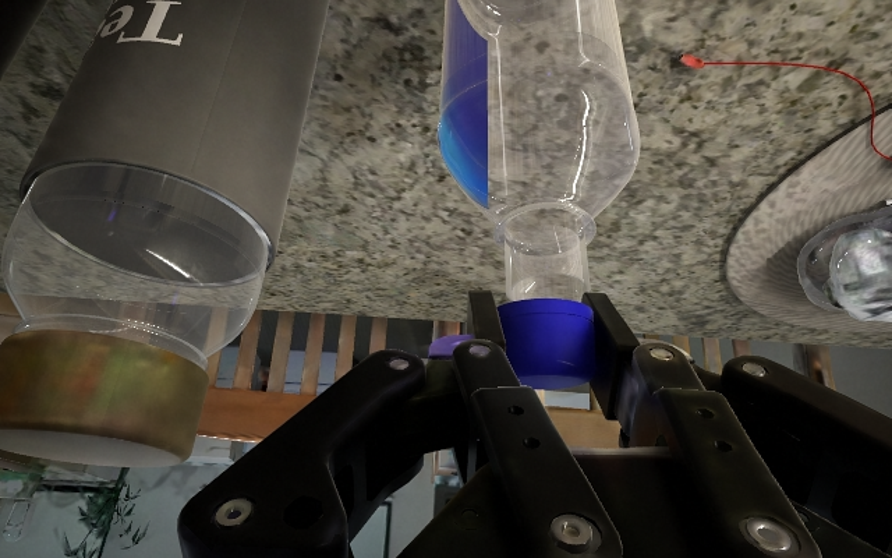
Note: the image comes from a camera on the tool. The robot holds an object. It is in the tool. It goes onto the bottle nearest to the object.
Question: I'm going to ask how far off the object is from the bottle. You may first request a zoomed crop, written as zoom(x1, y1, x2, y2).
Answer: zoom(410, 220, 620, 430)
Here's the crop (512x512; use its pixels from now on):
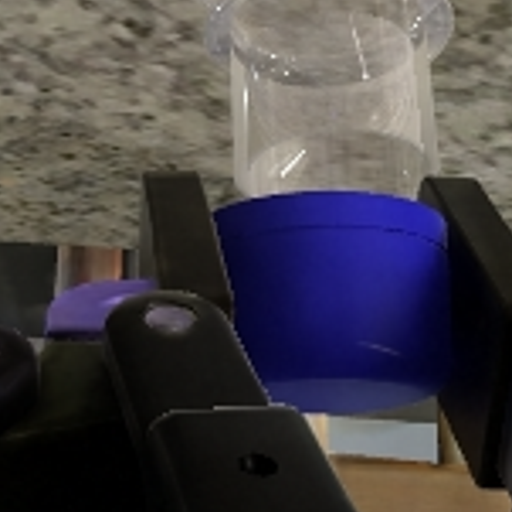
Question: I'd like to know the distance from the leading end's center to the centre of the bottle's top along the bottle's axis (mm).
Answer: 8.7 mm
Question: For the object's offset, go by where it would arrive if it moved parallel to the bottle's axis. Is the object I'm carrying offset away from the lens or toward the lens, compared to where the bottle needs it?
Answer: It's offset toward the lens.
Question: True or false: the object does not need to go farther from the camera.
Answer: False
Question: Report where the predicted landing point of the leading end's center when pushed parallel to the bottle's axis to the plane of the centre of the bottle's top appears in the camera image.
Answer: (313,165)
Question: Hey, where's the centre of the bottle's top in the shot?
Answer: (335,174)
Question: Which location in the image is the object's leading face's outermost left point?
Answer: (192,234)
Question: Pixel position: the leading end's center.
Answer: (316,230)
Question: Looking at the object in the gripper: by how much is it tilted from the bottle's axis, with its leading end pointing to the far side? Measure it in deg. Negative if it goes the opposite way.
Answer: -8
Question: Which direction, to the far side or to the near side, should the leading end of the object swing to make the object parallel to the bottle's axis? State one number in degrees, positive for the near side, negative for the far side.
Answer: -8
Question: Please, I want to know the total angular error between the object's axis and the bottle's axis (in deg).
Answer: 8°
